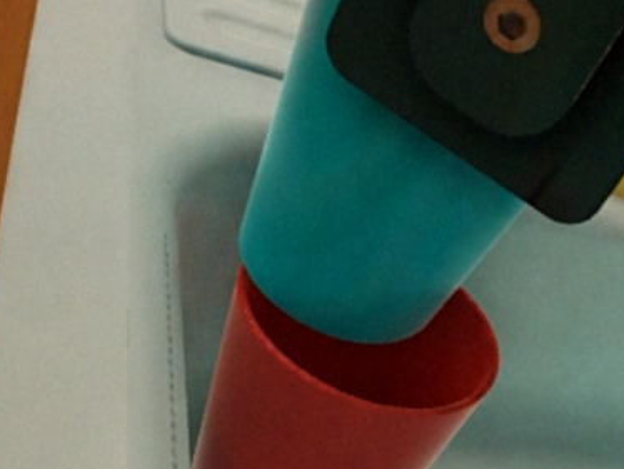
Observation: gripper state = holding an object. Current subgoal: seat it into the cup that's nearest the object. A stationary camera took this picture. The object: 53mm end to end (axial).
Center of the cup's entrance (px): [376, 313]
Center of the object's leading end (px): [342, 266]
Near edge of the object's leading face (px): [309, 328]
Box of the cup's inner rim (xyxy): [248, 232, 492, 407]
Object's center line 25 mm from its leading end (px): [410, 139]
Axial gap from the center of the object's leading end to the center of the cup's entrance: 3.5 mm
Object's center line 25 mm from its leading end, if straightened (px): [404, 129]
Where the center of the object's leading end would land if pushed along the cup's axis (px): [334, 284]
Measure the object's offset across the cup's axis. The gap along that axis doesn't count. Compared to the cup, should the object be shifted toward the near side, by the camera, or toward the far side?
Toward the near side, 2.4 mm.
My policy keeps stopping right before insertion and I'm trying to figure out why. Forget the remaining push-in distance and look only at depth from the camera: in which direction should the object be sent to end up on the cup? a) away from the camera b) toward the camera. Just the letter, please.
b
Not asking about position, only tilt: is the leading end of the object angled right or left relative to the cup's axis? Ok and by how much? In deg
Left, 3°
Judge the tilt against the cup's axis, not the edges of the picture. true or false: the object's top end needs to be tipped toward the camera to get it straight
false
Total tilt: 5°
